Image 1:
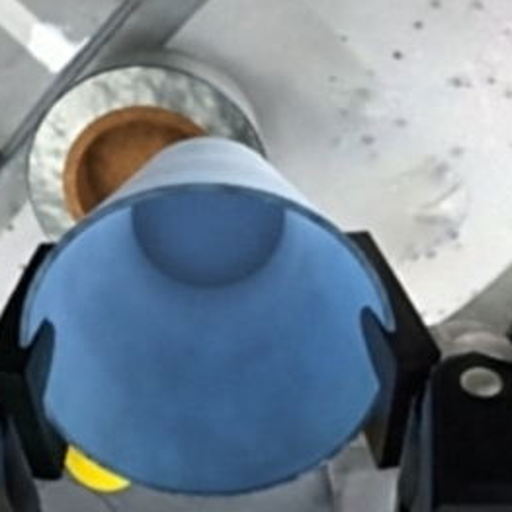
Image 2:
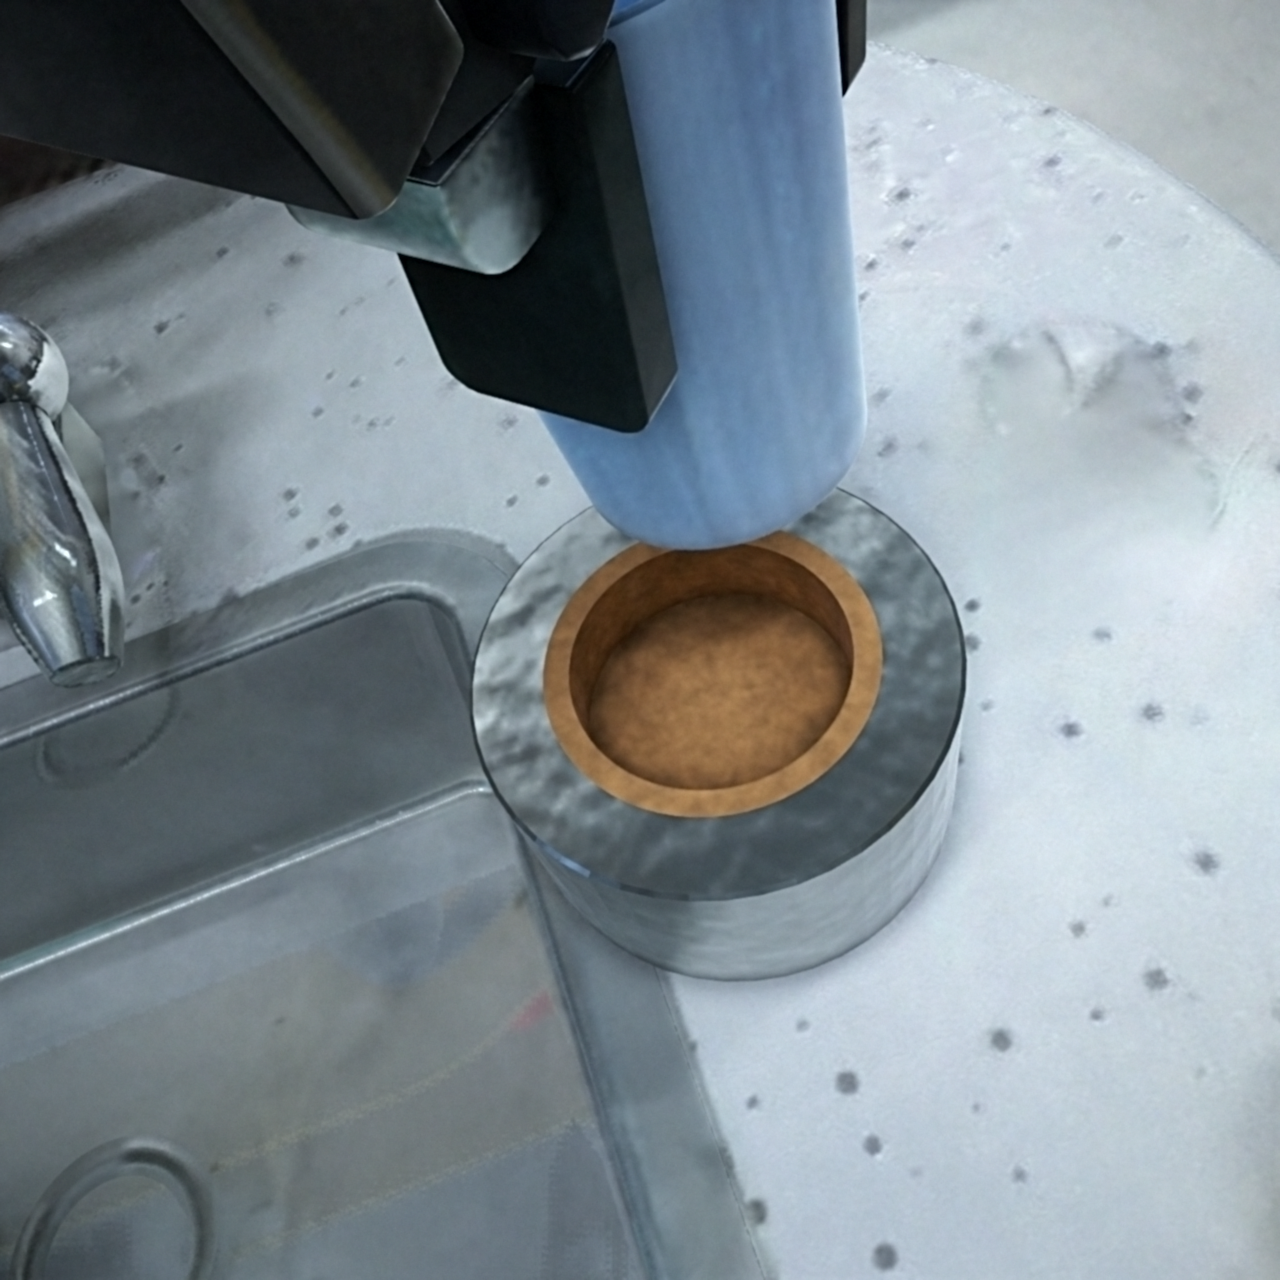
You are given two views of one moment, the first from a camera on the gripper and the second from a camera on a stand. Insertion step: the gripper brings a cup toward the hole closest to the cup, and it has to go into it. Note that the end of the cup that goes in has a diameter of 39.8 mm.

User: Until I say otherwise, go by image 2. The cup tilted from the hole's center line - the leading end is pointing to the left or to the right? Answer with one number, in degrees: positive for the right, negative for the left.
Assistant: +6
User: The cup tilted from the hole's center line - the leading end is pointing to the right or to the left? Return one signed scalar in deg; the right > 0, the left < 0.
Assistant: +6
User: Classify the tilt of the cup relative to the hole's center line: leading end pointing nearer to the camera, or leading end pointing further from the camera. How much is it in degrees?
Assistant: 5 deg nearer
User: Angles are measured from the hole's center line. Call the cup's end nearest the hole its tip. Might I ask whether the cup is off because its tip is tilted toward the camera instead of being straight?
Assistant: Yes
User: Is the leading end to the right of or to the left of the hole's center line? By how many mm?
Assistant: 8.0 mm right
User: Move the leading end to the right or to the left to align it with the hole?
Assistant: Left
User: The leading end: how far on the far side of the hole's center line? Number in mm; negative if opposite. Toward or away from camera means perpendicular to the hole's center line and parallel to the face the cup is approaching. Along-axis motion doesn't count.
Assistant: +16.7
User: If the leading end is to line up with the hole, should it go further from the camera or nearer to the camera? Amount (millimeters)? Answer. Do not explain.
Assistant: 16.7 mm nearer
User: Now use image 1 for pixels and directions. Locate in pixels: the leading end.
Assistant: (208, 214)
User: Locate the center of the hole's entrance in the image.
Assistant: (144, 188)
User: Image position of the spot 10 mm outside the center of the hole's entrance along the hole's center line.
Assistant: (140, 202)
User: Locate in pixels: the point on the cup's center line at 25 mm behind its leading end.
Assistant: (207, 252)
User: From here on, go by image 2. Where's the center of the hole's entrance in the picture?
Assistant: (708, 658)
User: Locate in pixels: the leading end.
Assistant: (722, 441)
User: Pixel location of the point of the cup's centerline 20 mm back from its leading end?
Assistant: (683, 323)
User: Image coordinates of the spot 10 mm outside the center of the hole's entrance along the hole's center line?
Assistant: (698, 620)
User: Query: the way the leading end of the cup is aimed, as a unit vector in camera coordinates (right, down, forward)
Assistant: [0.29, 0.57, 0.77]
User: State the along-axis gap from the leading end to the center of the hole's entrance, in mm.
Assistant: 25.2
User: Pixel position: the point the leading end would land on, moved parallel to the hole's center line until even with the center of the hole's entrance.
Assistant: (742, 553)
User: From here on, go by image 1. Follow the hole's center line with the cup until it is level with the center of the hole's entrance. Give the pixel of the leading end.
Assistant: (209, 177)
